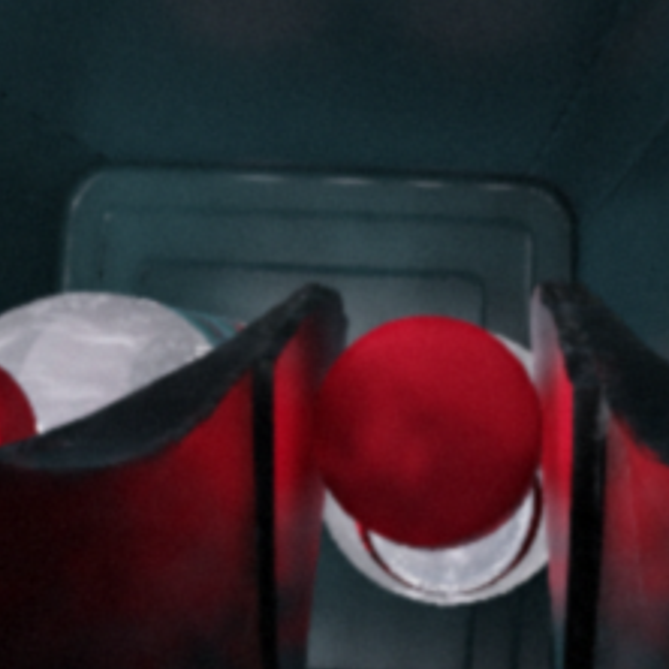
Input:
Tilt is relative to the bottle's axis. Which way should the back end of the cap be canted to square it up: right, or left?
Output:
It should be canted right.
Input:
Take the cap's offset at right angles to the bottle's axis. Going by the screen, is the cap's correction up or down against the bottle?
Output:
The correction is down on the screen.
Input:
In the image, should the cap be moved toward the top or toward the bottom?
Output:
Bottom
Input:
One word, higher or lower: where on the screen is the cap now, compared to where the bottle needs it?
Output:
higher
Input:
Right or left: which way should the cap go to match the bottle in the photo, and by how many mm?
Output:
Right, 1.9 mm
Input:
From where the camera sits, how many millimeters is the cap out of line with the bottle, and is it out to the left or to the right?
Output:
1.9 mm, to the left
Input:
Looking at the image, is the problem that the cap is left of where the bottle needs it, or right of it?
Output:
It's left of it.
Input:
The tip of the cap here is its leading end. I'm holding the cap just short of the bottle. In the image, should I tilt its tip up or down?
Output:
Up
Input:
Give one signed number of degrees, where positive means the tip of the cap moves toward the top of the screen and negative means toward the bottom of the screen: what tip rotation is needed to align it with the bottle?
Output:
13
